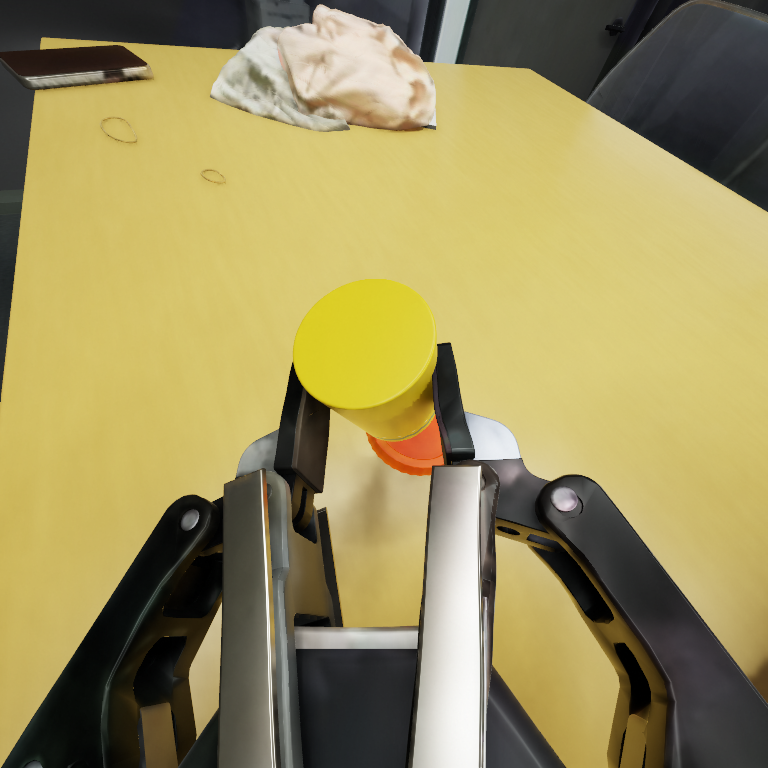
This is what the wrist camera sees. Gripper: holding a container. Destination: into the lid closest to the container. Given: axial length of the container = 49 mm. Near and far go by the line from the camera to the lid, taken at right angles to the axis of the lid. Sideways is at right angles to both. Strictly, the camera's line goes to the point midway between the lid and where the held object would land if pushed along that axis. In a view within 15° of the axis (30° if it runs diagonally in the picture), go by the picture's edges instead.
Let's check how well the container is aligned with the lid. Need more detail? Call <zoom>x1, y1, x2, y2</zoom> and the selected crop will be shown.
<zoom>240, 250, 530, 540</zoom>
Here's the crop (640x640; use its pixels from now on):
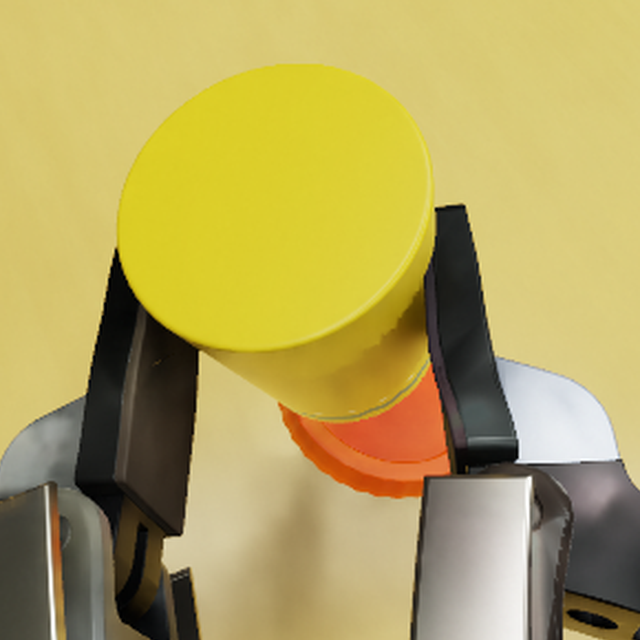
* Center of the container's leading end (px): x=343, y=330
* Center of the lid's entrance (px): x=393, y=377
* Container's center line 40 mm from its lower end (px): x=286, y=228
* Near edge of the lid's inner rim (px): x=365, y=453
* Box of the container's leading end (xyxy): [252, 245, 439, 424]
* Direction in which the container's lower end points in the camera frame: [0.23, 0.39, 0.89]
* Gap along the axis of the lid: 28 mm
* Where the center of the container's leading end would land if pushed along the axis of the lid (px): x=319, y=402
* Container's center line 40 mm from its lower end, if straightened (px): x=394, y=178
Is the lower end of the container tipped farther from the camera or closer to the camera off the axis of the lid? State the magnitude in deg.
Farther, 19°
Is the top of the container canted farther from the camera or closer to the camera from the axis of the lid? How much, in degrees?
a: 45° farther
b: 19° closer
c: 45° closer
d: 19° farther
b
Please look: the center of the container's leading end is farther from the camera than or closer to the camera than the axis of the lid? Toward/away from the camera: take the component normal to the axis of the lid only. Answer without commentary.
Closer
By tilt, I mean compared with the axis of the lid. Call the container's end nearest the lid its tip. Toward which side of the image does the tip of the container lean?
Right
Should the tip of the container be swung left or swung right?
It should be swung left.
